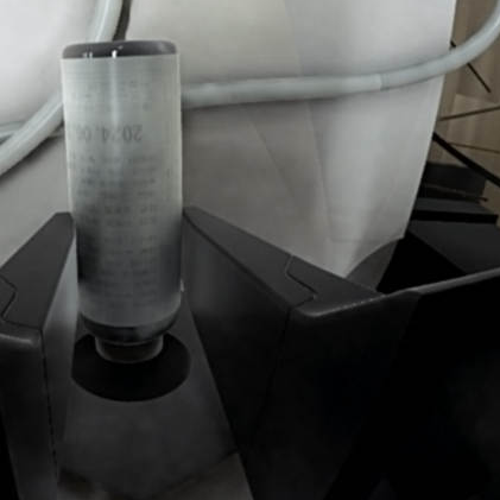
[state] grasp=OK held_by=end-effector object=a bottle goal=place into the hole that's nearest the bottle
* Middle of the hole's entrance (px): (129, 359)
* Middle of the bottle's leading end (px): (129, 344)
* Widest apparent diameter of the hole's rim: 125 px
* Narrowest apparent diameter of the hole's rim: 77 px
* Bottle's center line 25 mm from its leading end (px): (127, 250)
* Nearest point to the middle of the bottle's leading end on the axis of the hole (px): (129, 352)
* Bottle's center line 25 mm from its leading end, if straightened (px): (131, 252)

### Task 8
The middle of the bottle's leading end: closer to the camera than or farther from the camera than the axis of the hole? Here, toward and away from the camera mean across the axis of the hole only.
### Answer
Farther

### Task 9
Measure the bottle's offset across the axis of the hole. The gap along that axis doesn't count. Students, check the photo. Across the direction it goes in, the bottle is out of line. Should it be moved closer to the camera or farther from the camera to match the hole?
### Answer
Closer

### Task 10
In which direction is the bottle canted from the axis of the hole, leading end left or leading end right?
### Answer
Right

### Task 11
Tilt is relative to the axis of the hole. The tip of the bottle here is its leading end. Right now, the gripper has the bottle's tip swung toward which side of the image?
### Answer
Right

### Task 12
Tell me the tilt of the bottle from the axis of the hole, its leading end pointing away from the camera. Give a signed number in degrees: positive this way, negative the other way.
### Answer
-3
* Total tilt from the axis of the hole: 4 degrees
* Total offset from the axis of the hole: 3 mm
